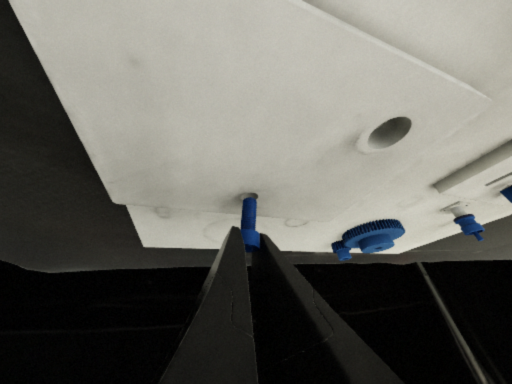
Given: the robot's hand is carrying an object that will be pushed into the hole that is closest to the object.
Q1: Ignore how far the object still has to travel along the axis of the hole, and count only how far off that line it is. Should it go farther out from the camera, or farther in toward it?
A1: Farther out from the camera, 2 mm.

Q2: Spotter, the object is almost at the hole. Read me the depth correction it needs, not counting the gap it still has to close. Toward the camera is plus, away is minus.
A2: -2 mm

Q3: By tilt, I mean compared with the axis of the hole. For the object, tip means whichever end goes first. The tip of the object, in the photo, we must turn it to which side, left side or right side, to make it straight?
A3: left

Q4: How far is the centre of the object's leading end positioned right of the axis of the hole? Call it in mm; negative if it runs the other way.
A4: -1
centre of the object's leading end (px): (249, 201)
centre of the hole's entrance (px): (250, 197)
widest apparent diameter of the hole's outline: 15 px
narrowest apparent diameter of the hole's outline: 8 px
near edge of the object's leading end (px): (249, 197)
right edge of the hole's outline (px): (258, 196)
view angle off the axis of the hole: 56 degrees
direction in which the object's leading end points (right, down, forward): [0.04, -0.81, 0.59]
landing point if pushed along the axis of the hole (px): (249, 195)
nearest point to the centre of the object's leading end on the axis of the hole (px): (251, 202)
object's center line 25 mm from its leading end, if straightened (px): (252, 242)
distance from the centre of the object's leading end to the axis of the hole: 2 mm
